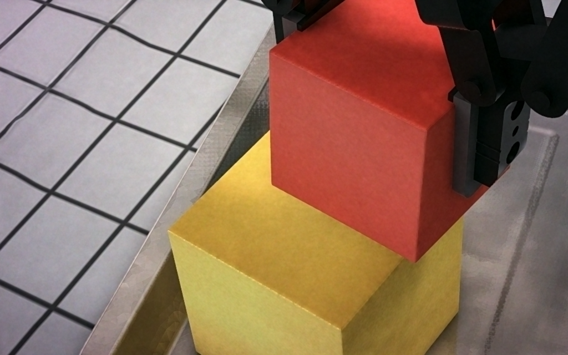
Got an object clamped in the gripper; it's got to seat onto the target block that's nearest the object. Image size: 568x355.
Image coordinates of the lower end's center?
(390, 176)
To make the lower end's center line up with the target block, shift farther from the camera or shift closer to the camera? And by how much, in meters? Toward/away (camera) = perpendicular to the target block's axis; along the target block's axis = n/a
0.0177 m farther
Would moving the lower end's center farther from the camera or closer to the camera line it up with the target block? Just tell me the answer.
farther
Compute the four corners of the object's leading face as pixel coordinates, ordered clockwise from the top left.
(269, 184), (370, 100), (510, 167), (415, 264)
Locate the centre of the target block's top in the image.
(316, 207)
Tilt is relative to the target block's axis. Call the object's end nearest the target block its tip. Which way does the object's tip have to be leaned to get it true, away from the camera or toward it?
Away
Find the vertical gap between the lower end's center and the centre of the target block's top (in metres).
0.0324
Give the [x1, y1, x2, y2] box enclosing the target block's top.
[165, 102, 467, 331]
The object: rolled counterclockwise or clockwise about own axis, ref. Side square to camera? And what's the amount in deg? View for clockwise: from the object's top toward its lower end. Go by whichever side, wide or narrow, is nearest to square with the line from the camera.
32 deg clockwise
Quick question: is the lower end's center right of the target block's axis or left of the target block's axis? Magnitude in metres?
0.0230 m right
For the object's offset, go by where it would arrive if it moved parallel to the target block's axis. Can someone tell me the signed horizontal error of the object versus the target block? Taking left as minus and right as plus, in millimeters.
+23.0 mm
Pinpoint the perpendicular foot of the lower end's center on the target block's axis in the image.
(310, 136)
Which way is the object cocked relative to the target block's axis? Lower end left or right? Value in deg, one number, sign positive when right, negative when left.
-4
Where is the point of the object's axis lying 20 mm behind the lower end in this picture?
(394, 123)
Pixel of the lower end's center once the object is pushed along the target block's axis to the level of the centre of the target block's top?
(392, 246)
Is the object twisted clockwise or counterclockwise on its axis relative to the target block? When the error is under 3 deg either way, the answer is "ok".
ok
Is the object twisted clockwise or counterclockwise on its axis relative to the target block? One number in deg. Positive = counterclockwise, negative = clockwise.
-1
